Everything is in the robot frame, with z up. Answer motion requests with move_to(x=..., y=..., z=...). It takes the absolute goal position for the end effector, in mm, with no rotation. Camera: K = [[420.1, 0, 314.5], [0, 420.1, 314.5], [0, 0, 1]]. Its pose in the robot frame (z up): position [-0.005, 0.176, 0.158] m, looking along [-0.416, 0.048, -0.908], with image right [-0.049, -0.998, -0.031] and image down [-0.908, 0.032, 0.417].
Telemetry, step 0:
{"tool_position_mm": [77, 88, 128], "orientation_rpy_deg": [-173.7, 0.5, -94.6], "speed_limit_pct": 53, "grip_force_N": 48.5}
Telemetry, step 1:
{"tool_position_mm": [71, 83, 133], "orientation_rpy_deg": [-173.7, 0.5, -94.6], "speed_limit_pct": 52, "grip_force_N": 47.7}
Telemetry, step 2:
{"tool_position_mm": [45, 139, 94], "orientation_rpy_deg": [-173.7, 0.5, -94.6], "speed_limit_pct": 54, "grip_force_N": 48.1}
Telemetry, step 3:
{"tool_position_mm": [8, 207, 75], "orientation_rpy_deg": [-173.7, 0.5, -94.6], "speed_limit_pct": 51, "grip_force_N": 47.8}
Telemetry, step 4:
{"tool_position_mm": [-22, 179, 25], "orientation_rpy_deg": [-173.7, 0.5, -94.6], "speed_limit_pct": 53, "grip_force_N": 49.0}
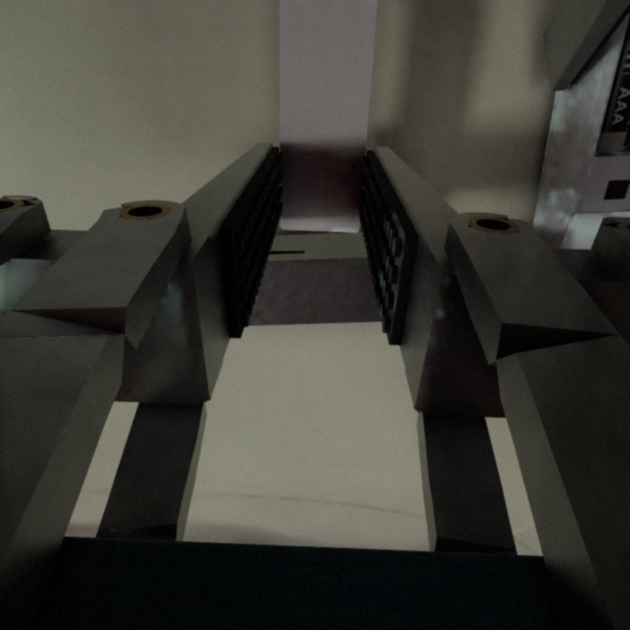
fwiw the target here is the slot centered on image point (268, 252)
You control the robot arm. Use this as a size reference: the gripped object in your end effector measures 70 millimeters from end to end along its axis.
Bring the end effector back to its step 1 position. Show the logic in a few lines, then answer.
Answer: Now at [-22, 179, 25]
Move by [93, -96, 108]
x: -22 + 93 = 71
y: 179 - 96 = 83
z: 25 + 108 = 133
=> move_to(x=71, y=83, z=133)
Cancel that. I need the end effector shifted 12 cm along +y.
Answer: move_to(x=-22, y=299, z=25)
